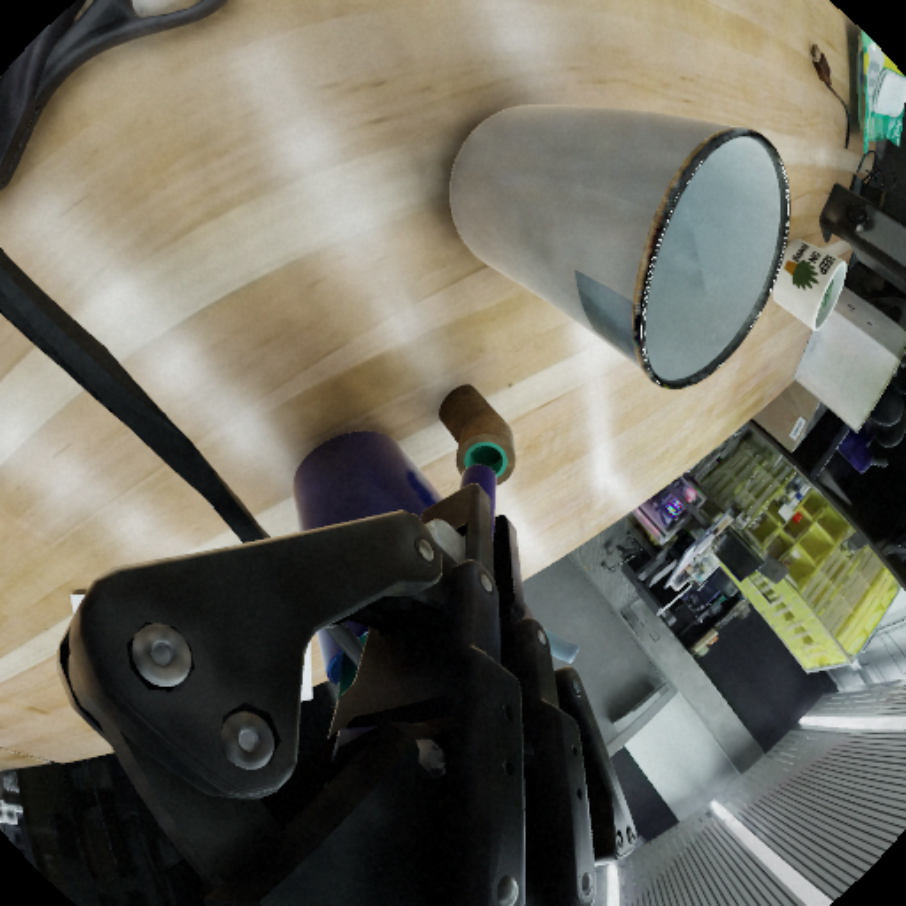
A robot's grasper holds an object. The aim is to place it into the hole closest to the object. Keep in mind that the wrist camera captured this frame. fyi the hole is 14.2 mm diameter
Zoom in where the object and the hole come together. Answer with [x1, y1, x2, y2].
[400, 360, 580, 540]
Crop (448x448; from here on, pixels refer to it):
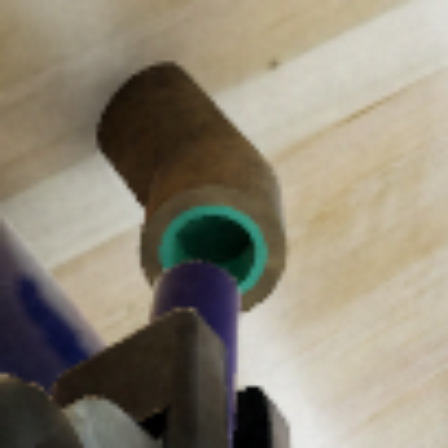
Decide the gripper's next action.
Tilt the object's rear end 9° to the near side, pivoting on its leading end. Shift the object 2.1 mm right and 4.9 mm to the far side. Then slide it straight in.
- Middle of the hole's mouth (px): [213, 254]
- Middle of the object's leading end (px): [196, 294]
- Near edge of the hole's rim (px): [215, 214]
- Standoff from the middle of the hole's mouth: 24.2 mm
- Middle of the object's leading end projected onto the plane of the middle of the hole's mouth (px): [202, 226]
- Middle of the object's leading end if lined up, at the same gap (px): [209, 325]
